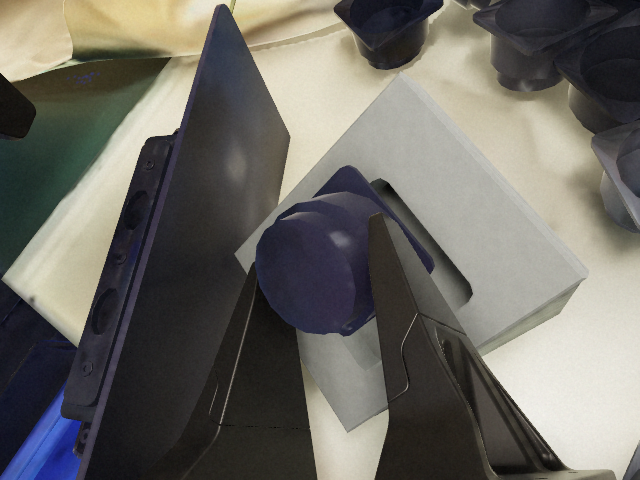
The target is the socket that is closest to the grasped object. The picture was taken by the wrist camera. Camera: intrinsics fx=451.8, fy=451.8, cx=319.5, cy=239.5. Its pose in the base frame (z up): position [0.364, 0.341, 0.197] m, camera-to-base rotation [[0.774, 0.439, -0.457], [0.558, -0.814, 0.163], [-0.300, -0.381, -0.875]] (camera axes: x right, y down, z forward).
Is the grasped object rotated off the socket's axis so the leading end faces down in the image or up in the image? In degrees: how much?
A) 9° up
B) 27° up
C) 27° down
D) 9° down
A

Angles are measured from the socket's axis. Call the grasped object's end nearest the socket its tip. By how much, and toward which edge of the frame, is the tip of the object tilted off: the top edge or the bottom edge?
9° toward the top edge

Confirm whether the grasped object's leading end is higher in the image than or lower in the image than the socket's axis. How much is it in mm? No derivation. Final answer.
higher, 9 mm

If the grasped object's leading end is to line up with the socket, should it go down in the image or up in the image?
down

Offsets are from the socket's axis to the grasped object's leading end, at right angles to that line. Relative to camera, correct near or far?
Near

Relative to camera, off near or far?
Far

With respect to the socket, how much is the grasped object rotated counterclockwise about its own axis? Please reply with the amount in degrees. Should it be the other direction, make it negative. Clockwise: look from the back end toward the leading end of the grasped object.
-1

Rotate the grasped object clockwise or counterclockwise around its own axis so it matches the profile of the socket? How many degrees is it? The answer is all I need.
counterclockwise, 1°

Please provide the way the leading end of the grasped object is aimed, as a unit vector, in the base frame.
[-0.10, 0.58, -0.81]

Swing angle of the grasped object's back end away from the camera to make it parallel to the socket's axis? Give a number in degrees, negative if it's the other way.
0

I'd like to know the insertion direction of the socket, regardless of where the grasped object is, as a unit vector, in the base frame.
[0.00, 0.48, -0.88]

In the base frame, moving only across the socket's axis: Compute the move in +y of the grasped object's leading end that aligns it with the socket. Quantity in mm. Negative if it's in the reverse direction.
-4

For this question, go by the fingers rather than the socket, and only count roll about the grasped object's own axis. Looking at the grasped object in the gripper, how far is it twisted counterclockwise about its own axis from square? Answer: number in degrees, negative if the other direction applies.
20

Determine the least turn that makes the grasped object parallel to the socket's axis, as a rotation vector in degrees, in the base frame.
[-6, -5, -3]

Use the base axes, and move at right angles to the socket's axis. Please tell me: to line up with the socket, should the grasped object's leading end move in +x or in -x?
+x

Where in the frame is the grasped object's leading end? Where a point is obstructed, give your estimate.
[348, 253]

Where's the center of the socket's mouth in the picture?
[372, 276]

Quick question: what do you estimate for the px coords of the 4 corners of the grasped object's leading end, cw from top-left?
[349, 160], [440, 267], [346, 338], [272, 242]

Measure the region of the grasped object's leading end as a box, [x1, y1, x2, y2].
[272, 160, 440, 338]

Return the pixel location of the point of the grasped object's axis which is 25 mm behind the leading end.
[309, 273]

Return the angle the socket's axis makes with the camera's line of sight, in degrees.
27°

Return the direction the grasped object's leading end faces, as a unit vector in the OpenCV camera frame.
[0.49, -0.20, 0.85]

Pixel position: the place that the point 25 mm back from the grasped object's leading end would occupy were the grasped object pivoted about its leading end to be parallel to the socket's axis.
[305, 260]
